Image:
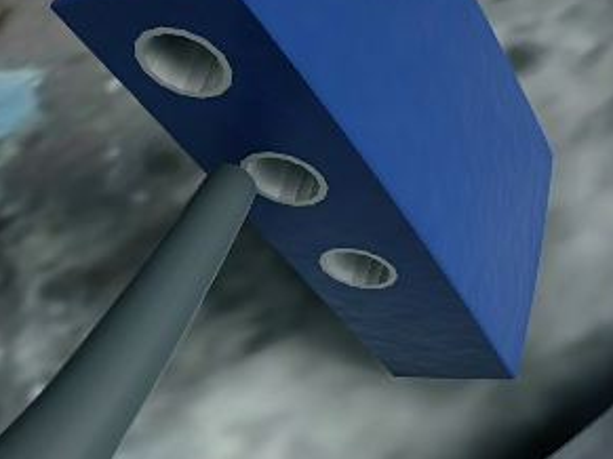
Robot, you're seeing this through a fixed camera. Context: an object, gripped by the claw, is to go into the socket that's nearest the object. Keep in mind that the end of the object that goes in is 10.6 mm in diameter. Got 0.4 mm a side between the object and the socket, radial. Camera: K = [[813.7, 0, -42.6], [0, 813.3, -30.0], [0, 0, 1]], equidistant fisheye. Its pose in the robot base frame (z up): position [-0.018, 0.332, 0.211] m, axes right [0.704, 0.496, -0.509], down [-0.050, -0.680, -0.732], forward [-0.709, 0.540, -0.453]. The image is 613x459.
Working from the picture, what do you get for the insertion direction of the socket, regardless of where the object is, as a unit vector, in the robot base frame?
[0.00, 1.00, 0.00]

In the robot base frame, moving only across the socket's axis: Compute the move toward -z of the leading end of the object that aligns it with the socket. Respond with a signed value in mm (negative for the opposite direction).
3.6

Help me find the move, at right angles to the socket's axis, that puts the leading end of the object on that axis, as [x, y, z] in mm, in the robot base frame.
[5.8, 0.0, -3.6]
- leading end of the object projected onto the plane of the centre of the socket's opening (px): (240, 162)

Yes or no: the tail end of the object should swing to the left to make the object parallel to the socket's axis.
no

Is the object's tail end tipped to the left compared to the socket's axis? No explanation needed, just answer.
yes
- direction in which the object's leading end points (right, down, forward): [0.60, -0.47, 0.65]
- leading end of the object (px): (232, 183)

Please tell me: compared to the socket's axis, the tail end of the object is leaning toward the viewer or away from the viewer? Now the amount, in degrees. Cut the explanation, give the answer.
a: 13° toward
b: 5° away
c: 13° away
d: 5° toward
a

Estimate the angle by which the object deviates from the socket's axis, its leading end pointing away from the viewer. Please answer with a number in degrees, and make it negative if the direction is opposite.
13
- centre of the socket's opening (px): (283, 180)
